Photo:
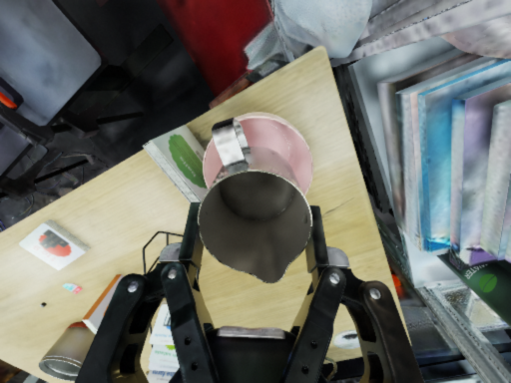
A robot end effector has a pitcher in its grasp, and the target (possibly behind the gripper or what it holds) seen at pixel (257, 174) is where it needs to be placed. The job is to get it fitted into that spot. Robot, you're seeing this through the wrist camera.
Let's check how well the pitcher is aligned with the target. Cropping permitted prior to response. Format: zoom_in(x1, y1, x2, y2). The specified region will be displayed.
zoom_in(150, 80, 370, 300)
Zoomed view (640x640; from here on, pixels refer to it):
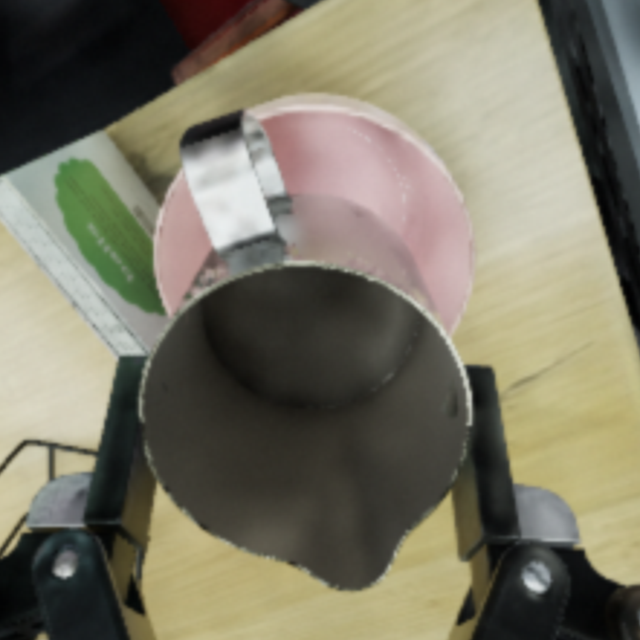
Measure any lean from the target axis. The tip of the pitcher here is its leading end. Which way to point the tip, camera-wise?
Toward the camera.
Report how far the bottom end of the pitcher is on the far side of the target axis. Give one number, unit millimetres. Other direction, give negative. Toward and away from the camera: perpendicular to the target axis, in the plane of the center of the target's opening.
-0.7
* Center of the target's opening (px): (313, 274)
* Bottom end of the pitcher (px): (310, 308)
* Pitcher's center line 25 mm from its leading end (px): (309, 332)
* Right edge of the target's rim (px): (469, 284)
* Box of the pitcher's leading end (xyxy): [197, 192, 422, 409]
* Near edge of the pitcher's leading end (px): (317, 192)
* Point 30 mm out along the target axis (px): (311, 307)
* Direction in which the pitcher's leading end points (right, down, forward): [0.02, -0.32, 0.95]
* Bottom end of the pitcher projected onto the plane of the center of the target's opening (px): (312, 272)
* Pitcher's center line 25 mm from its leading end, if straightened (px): (307, 343)
